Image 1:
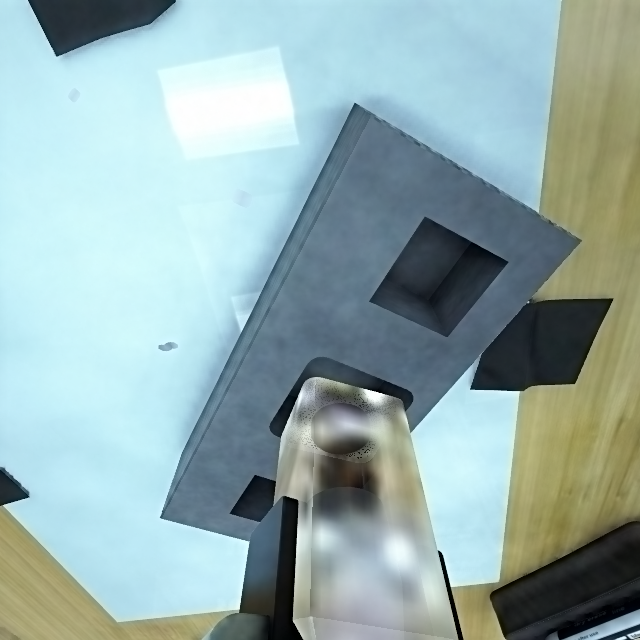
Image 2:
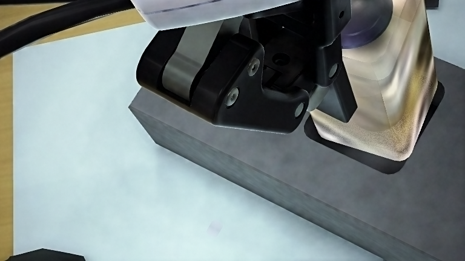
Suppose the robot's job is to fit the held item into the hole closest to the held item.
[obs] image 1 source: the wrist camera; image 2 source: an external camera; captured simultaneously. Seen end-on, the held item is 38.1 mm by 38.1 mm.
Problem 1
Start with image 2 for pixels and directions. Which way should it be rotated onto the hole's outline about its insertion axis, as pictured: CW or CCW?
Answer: CW

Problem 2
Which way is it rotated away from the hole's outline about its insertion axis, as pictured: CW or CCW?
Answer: CCW

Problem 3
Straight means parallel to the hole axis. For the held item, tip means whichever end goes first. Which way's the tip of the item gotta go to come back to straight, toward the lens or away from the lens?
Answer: Toward

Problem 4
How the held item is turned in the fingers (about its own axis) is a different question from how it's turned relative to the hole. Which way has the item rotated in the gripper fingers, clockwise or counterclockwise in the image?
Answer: Counterclockwise

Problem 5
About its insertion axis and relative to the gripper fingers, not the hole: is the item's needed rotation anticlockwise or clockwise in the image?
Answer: clockwise

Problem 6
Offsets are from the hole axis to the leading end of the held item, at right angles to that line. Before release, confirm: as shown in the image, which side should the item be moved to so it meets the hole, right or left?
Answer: Left
